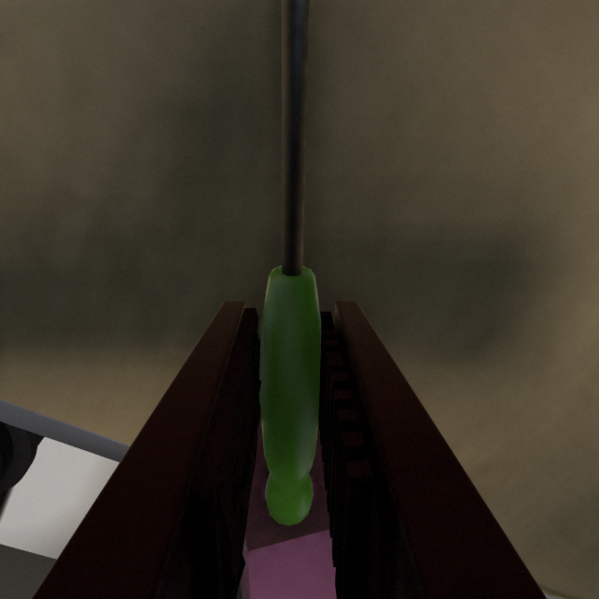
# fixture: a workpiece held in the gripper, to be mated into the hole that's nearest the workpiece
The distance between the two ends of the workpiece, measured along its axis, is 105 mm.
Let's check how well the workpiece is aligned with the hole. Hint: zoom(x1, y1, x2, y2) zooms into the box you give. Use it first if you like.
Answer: zoom(140, 319, 420, 599)
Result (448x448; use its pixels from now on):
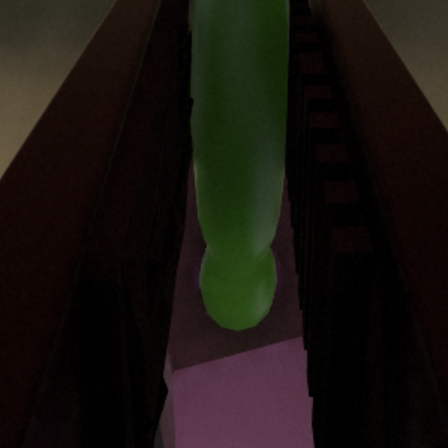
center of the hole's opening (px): (238, 273)
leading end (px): (237, 301)
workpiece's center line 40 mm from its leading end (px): (241, 61)
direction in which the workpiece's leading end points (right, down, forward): [-0.02, 0.88, 0.48]
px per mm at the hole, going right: 7.1
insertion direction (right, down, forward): [-0.04, 0.87, 0.49]

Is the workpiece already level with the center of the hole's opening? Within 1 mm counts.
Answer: yes
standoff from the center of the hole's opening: 0.3 mm
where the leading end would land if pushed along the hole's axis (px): (237, 303)

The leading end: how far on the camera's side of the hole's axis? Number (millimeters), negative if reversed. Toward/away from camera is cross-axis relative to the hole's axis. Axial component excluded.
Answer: 4.6

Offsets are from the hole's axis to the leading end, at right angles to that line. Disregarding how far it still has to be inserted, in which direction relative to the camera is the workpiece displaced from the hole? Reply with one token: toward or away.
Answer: toward

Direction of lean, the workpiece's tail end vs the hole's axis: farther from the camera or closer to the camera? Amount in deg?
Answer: 0°

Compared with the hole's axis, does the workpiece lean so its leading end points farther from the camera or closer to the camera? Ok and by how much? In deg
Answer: 0°

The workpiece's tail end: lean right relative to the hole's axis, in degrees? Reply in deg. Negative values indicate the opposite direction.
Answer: -1
